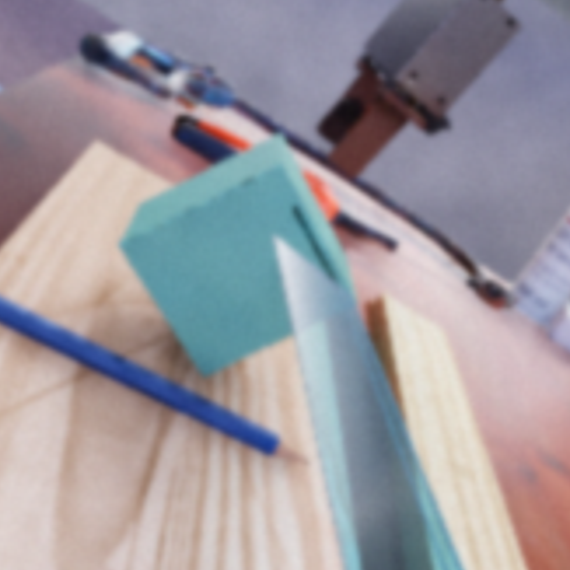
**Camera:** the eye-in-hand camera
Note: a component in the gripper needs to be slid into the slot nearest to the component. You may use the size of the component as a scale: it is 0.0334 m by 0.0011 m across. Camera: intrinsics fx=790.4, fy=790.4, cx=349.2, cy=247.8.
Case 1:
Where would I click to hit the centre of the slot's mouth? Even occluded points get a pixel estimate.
(317, 249)
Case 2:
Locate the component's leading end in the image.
(312, 266)
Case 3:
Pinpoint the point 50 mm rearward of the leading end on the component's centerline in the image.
(335, 336)
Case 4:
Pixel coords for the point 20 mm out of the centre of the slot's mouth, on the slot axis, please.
(320, 272)
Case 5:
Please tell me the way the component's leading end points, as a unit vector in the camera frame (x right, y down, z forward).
[-0.16, -0.34, 0.93]
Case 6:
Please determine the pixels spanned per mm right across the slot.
3.0
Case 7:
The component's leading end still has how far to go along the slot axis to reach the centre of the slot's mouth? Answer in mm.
Unclear at this size: roughly 10 to 38 mm. A closer look would settle it.
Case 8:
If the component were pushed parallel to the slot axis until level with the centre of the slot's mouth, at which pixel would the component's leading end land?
(310, 249)
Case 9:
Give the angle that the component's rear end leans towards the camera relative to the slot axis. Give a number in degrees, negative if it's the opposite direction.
0
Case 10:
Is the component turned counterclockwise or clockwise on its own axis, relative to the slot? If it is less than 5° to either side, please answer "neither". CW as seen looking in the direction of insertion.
Counterclockwise
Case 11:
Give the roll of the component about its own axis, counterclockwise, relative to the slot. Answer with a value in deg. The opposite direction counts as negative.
22
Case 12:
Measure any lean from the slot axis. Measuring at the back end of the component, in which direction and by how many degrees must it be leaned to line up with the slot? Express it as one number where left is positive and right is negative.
+4°
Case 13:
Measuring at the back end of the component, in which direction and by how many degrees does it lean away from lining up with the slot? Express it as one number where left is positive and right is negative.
-4°
